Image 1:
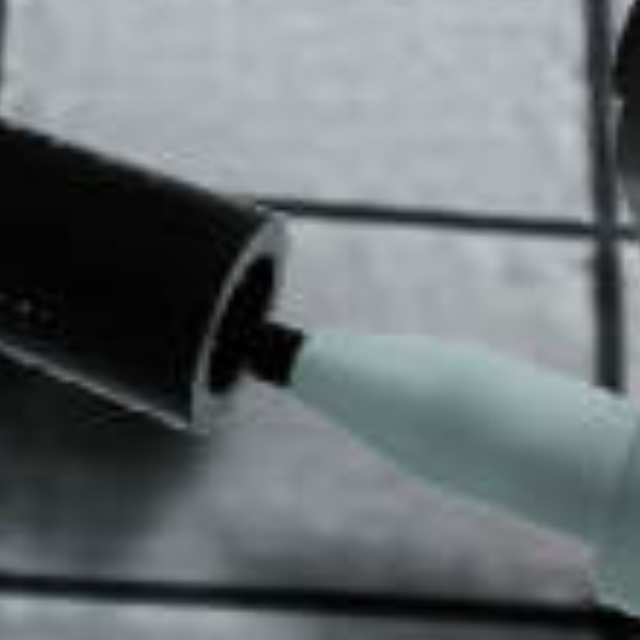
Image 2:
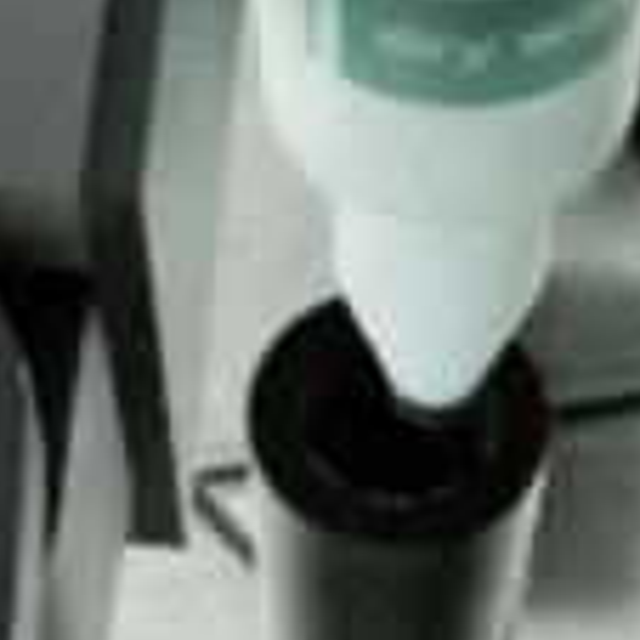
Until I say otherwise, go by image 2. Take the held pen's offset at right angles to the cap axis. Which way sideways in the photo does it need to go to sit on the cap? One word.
left
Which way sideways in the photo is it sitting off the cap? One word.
right
